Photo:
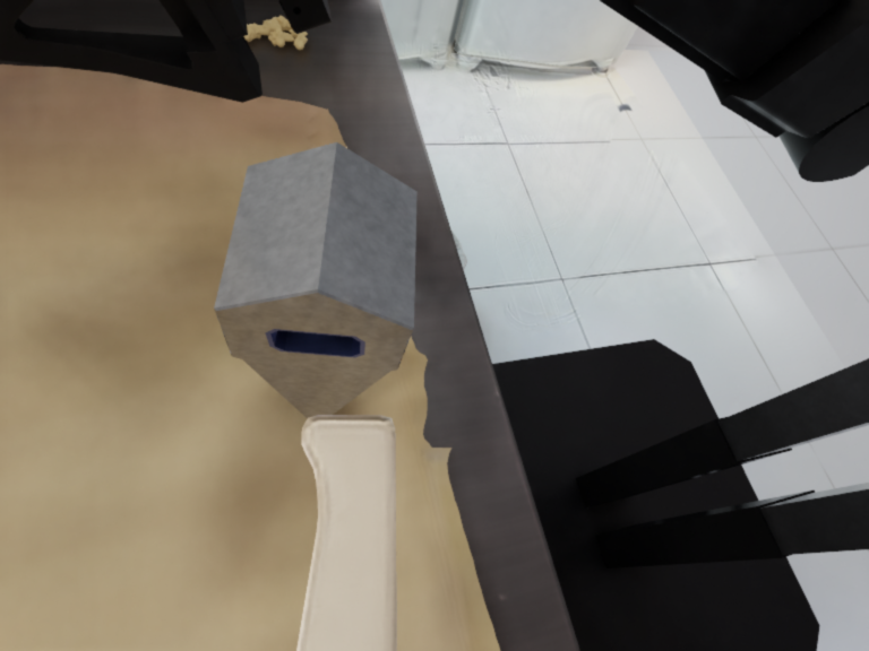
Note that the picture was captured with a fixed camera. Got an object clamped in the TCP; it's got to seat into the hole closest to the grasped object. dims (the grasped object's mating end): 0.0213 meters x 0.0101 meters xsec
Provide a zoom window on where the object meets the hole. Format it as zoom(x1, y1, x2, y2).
zoom(150, 141, 660, 651)
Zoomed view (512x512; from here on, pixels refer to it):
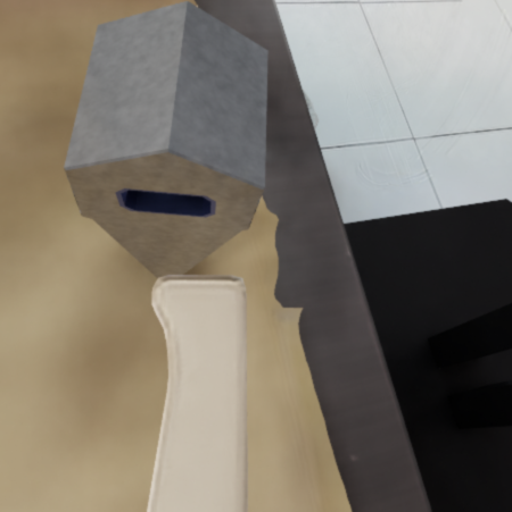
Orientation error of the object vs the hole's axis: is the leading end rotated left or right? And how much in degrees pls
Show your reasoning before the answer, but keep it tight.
Leading end at [202, 278]
30 mm back along its center line: [194, 421]
If it were straight, that would be at [190, 422]
The difference has a component of 3.8 px right
At about 4.98 px/mm, that's 3.8 / 4.98 = 0.8 mm
Its back end leans asin(0.8 / 30) = 2° that way, so its leading end points left
=> 2 degrees left
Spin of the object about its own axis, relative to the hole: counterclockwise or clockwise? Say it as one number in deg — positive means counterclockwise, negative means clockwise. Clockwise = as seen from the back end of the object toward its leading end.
5
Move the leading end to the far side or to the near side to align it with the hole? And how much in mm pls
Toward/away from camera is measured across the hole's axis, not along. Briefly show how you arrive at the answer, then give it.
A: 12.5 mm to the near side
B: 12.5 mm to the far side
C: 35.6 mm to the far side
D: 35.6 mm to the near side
Leading end at [202, 278], hole at [167, 203]
Gap along the axis ≈ 24.0 mm
Pushed straight in, it lands at [209, 186]
Its miss has a component of 20.7 px to the near side
Scale that way ≈ 1.66 px/mm
Offset = 20.7 / 1.66 = 12.5 mm
=> B
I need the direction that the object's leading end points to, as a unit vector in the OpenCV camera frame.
[-0.03, -0.88, 0.48]
